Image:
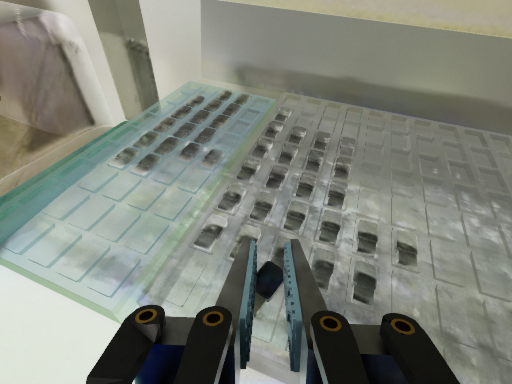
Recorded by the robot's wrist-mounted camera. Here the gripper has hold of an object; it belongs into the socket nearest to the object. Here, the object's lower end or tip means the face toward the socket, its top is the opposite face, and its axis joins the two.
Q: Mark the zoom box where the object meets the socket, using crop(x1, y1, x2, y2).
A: crop(200, 240, 320, 360)
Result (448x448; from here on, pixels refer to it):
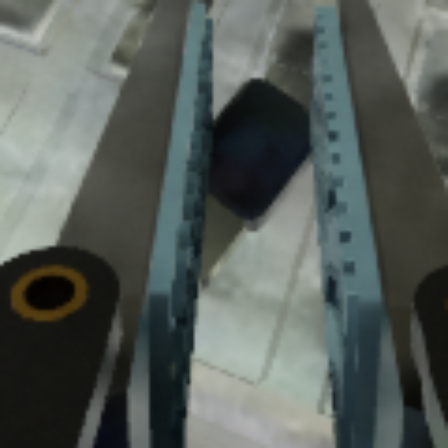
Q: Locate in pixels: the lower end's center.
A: (234, 187)
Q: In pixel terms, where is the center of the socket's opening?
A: (239, 252)
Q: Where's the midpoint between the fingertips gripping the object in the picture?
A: (262, 79)
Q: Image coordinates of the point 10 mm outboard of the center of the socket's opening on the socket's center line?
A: (243, 224)
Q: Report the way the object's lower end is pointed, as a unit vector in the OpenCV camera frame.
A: [0.04, 0.64, 0.77]
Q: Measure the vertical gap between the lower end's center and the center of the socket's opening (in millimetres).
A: 14.1 mm
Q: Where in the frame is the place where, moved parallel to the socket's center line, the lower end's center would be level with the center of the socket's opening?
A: (228, 227)
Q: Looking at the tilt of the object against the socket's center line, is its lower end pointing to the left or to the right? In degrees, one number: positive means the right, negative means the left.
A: 4
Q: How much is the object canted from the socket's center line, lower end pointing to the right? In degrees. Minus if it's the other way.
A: 4
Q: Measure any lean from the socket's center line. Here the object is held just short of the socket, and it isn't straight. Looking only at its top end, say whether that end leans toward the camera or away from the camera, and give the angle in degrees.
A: Toward the camera, 7°
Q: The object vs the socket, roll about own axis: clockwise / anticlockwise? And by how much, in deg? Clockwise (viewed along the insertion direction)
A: clockwise, 19°
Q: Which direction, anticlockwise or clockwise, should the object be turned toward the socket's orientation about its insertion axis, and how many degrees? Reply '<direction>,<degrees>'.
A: anticlockwise,19
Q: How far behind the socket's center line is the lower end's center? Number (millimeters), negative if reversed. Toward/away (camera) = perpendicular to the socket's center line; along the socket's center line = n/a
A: 3.6
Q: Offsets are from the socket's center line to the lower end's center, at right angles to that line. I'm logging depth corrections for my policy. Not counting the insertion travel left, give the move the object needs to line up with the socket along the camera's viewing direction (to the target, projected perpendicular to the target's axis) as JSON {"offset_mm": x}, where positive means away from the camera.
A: {"offset_mm": -3.6}
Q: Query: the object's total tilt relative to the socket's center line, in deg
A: 8°
